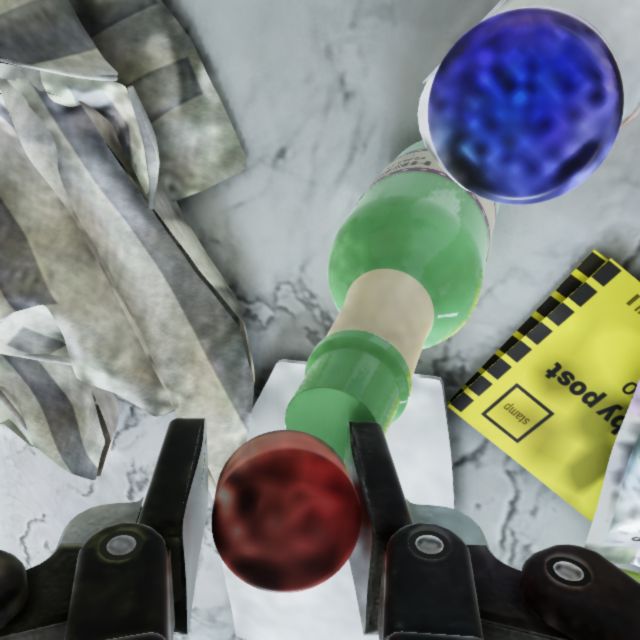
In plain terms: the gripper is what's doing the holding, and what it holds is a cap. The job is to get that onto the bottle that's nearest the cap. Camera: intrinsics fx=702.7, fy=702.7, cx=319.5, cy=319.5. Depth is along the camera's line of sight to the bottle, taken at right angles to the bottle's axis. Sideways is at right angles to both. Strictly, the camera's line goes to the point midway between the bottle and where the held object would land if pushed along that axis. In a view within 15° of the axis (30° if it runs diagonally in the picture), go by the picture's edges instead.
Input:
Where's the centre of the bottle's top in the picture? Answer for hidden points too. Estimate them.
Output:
x=331, y=430

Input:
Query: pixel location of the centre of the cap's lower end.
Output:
x=284, y=496

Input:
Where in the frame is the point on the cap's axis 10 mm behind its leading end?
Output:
x=287, y=518

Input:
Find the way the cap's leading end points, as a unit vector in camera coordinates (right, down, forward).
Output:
[-0.11, -0.12, 0.99]

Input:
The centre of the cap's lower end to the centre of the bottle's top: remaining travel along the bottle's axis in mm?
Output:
25.1 mm

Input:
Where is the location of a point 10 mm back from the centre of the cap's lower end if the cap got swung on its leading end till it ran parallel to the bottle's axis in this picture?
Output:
x=262, y=534

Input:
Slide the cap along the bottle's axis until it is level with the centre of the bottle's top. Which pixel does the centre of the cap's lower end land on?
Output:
x=329, y=418

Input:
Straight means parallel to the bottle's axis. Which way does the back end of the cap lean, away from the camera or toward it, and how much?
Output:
Toward the camera, 30 degrees.

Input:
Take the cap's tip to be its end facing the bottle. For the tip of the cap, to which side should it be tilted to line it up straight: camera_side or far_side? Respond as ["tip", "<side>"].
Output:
["tip", "camera_side"]

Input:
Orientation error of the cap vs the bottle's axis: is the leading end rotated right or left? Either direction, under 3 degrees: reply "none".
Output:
Left

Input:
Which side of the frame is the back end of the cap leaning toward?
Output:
Right

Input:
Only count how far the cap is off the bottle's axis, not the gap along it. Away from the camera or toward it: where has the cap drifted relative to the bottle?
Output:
Toward it

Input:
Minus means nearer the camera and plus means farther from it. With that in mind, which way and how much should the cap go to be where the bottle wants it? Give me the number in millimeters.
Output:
+2.6 mm

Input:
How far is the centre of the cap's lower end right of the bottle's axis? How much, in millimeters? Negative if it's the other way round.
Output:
-1.7

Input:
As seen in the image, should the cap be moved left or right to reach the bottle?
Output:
Right

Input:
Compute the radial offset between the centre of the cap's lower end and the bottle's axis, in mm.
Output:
3.1

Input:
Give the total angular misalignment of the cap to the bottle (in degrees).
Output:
32
